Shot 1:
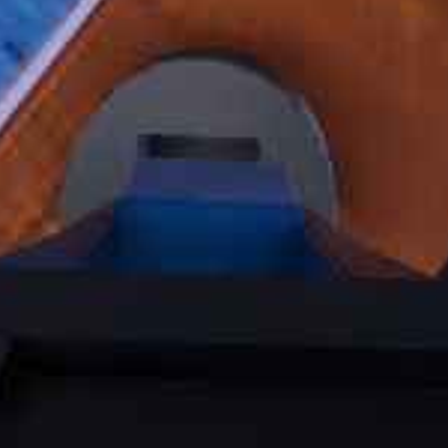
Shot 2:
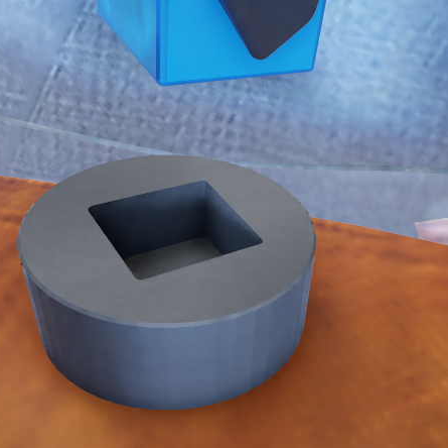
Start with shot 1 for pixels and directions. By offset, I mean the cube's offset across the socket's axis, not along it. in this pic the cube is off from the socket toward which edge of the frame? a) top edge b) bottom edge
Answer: a

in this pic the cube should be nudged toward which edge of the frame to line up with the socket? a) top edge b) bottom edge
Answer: b

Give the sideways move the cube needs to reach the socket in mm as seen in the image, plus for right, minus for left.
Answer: -6.4 mm

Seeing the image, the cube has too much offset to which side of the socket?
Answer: The right

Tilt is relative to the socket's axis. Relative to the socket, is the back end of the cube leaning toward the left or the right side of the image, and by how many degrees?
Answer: Toward the right side, 4 degrees

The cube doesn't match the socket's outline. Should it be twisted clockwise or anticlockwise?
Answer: anticlockwise

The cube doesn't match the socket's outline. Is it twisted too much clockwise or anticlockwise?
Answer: clockwise

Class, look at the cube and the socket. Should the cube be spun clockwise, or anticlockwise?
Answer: anticlockwise
